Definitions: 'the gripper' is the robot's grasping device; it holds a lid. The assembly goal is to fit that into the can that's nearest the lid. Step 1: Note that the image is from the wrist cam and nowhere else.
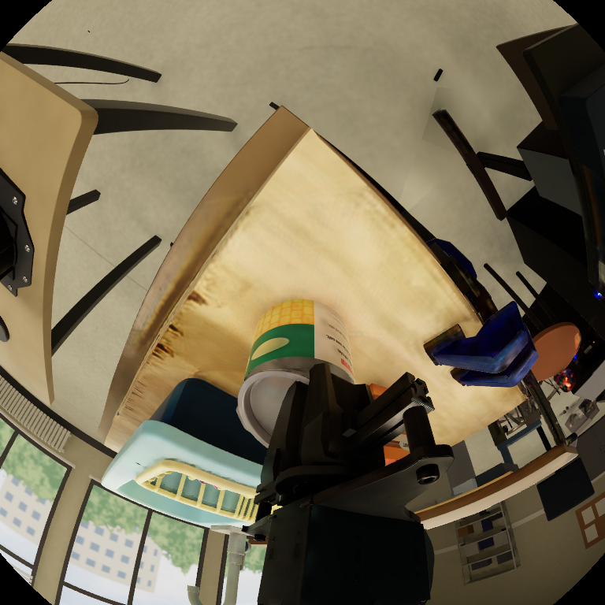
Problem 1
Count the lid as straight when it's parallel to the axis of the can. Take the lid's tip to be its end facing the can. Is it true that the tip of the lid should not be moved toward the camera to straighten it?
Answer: No

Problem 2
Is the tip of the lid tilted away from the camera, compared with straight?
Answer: Yes

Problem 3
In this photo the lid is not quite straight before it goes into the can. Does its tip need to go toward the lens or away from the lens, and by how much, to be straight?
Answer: Toward the lens, 14.6°

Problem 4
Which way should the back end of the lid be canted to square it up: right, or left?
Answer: It should be canted right.

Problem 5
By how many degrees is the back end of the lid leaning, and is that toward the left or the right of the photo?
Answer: 19.4°, toward the left.
